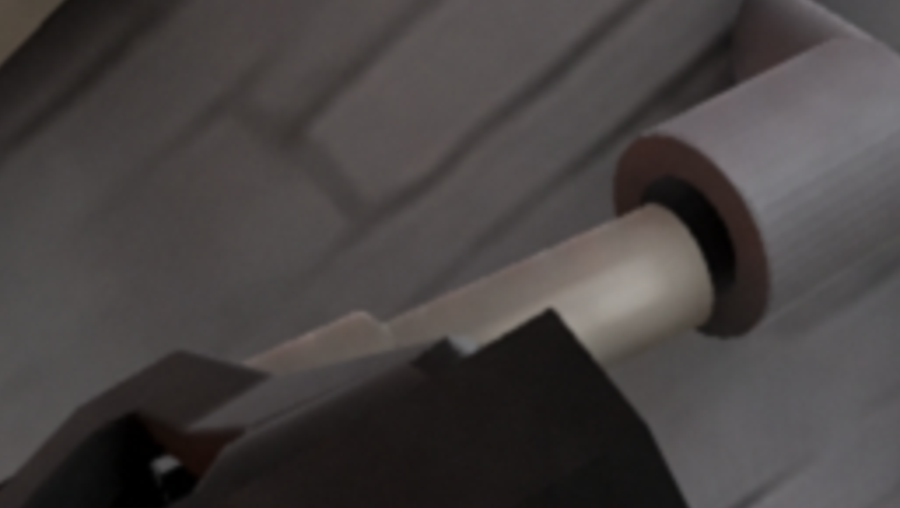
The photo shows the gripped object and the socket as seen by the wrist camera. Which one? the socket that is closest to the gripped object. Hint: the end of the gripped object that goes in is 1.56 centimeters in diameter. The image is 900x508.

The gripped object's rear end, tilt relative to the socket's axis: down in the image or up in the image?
Up
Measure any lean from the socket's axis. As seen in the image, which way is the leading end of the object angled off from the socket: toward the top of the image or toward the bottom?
bottom
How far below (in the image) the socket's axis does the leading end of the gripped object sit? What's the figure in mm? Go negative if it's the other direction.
2
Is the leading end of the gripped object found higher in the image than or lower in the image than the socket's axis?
Lower
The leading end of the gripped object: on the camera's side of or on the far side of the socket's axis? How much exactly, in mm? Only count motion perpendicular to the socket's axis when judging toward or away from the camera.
2 mm to the far side
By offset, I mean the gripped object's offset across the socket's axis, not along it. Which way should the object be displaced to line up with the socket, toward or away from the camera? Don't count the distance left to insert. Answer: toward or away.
toward
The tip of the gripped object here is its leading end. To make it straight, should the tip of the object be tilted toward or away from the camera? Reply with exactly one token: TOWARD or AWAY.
AWAY
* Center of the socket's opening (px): [686, 239]
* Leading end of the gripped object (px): [677, 263]
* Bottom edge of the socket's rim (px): [720, 299]
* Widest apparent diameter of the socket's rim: 137 px
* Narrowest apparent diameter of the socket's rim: 78 px
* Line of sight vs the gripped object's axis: 67 degrees
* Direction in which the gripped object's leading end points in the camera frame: [0.88, -0.41, 0.25]
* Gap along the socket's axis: 2 mm
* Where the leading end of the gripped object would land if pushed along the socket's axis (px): [688, 257]
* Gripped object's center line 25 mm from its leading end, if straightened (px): [513, 358]
